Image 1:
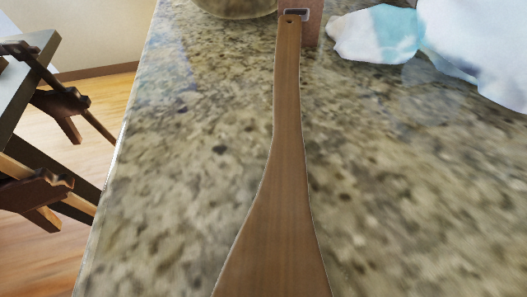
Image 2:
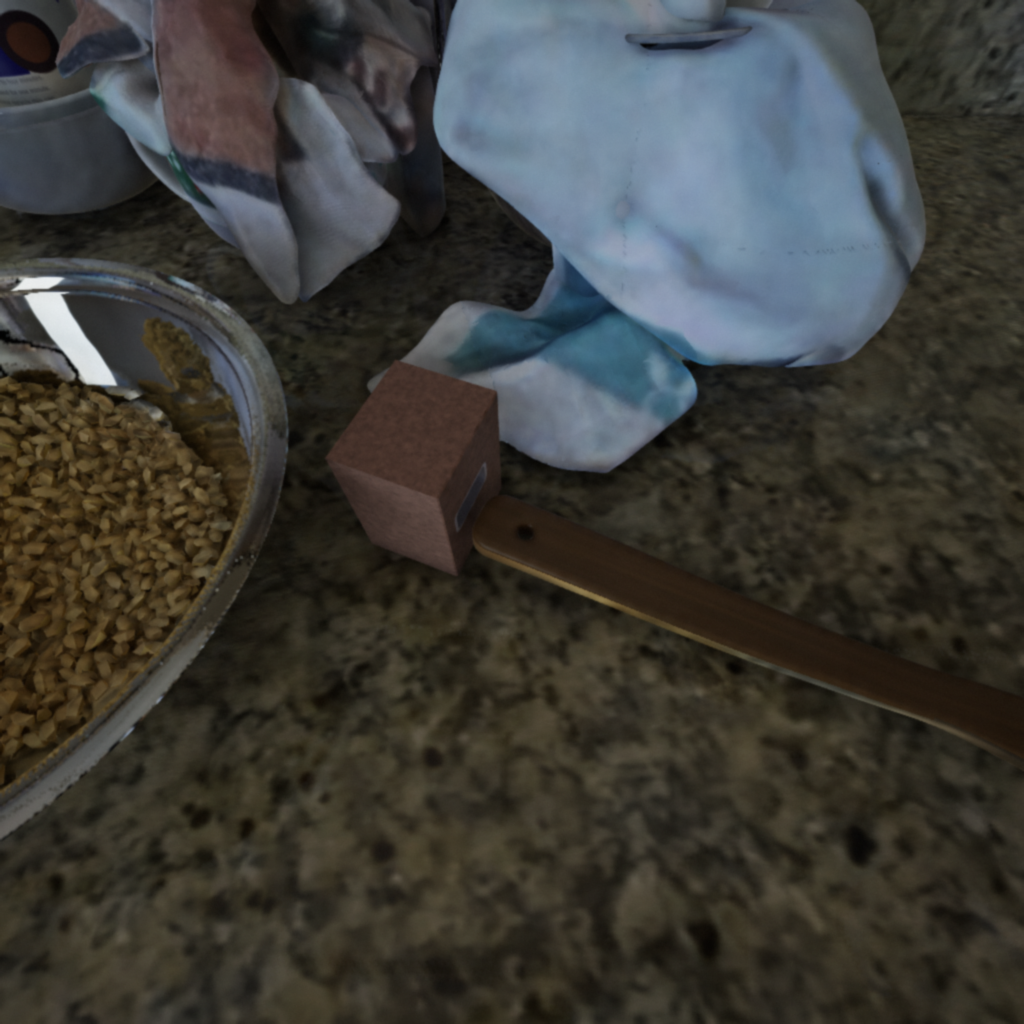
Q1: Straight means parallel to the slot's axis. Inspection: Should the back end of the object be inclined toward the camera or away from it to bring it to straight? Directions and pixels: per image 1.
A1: The back end should be inclined 4° toward the camera.
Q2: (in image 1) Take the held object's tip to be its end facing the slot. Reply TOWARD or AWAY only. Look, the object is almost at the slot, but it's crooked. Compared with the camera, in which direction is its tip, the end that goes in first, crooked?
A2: TOWARD
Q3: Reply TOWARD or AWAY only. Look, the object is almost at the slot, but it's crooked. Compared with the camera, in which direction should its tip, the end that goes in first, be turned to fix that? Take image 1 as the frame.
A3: AWAY
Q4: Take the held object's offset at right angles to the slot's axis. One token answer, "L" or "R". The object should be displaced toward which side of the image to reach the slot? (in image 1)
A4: R
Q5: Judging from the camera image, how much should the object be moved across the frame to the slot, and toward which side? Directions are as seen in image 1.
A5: 7.1 mm toward the right
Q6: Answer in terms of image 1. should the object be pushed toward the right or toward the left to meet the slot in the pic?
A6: toward the right
